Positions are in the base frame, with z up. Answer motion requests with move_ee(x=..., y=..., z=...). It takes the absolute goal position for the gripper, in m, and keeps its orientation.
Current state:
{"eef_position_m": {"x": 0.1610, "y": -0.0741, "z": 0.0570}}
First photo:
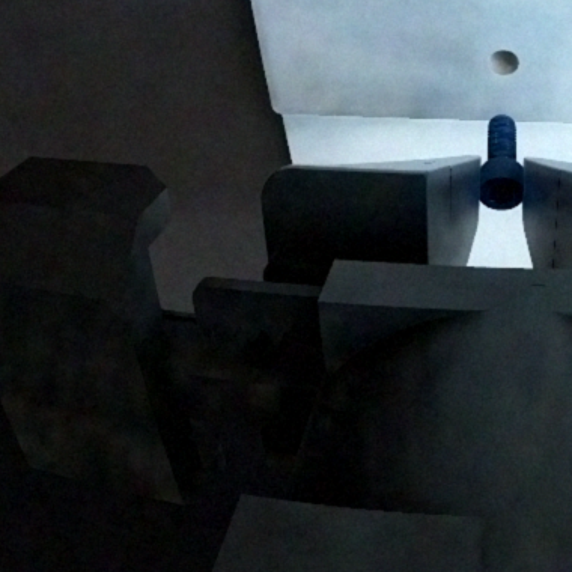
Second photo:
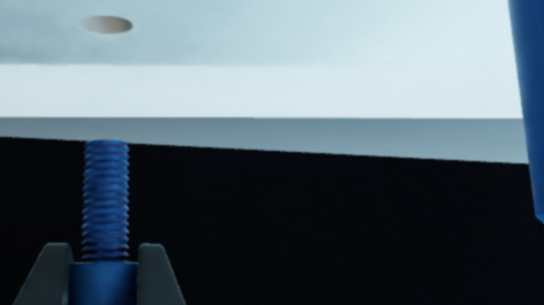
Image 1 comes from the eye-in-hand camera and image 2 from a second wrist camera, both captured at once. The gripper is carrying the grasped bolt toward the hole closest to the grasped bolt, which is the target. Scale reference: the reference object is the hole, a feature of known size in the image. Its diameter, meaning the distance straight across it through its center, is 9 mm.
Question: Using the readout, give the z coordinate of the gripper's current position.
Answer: 0.0570
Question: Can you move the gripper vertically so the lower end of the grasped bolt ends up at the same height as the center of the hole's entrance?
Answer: move_ee(x=0.1610, y=-0.0741, z=0.0386)
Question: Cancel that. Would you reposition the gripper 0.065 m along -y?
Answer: move_ee(x=0.1610, y=-0.1391, z=0.0570)
